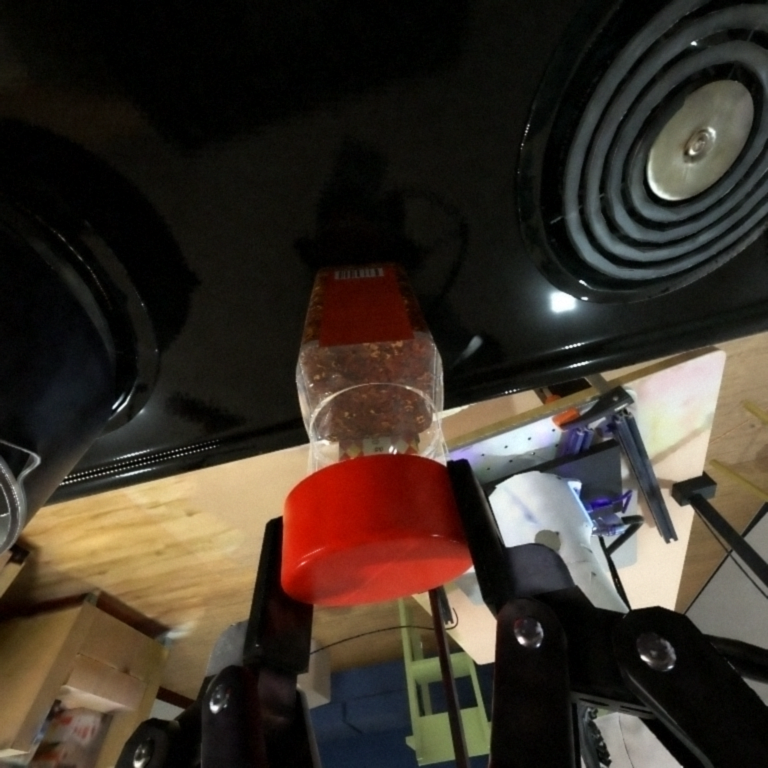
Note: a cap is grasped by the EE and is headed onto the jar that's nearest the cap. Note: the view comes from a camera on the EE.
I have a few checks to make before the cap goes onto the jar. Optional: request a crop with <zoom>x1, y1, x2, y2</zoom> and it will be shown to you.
<zoom>240, 420, 560, 740</zoom>
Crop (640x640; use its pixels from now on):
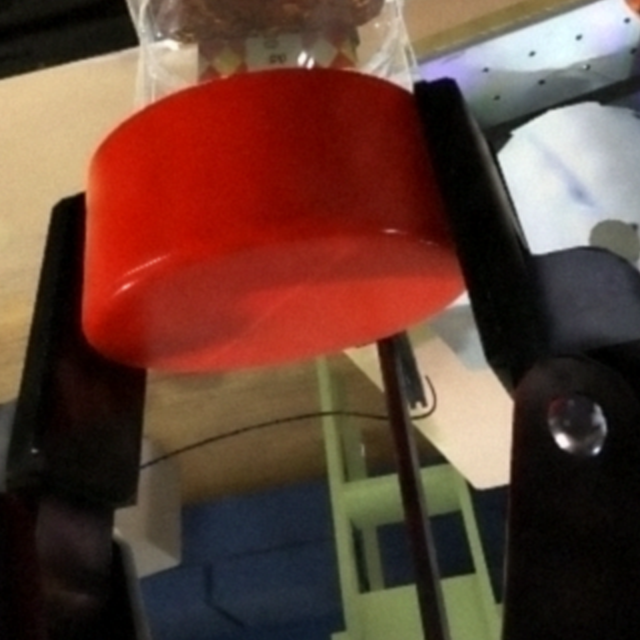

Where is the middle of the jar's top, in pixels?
(282, 122)

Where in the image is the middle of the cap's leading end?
(267, 166)

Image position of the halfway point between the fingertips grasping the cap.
(269, 147)

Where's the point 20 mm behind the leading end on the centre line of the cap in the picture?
(285, 299)

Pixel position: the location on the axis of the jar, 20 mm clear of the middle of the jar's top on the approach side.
(293, 232)

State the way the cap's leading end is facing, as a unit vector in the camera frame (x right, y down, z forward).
[-0.15, -0.70, 0.70]

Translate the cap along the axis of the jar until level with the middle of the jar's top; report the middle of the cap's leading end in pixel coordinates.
(264, 122)

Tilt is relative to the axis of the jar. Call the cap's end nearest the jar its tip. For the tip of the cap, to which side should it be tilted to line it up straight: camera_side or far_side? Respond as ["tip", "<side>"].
["tip", "far_side"]

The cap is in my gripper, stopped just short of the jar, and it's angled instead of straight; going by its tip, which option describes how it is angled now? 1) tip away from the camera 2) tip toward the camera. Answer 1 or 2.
2
